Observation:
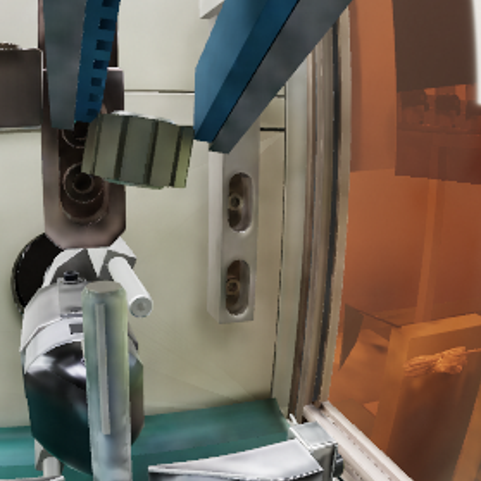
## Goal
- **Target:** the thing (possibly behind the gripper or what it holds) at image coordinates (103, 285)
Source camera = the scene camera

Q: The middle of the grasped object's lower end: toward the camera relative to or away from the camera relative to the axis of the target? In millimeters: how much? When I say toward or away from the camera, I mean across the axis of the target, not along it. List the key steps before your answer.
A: Lower end at (132, 184), target at (103, 285)
Gap along the axis ≈ 15.8 mm
Pushed straight on, it lands at (133, 276)
Its miss has a component of 8.7 px away from the camera
Scale that way ≈ 1.67 px/mm
Offset = 8.7 / 1.67 = 5.2 mm
So: 5.2 mm away

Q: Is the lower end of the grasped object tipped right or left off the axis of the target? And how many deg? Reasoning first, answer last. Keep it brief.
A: Lower end at (132, 184)
10 mm back along its center line: (142, 124)
If it were straight, that would be at (131, 123)
The difference has a component of 10.4 px right
At about 6.1 px/mm, that's 10.4 / 6.1 = 1.7 mm
Its rear end leans asin(1.7 / 10) = 10° that way, so its lower end points left
So: 10° left

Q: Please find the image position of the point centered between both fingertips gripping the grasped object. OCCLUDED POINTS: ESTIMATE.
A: (146, 94)

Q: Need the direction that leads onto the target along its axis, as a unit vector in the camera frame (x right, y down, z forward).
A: [0.01, 0.98, 0.22]

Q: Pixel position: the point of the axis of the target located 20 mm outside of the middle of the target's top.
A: (100, 160)

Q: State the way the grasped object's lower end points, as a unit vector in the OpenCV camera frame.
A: [-0.16, 0.97, 0.20]

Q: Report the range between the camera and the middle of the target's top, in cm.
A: 8.0 cm

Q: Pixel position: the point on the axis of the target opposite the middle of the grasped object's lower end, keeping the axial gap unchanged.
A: (101, 187)

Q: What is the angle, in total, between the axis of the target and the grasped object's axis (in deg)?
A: 10

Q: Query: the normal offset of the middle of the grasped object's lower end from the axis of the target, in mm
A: 7.2
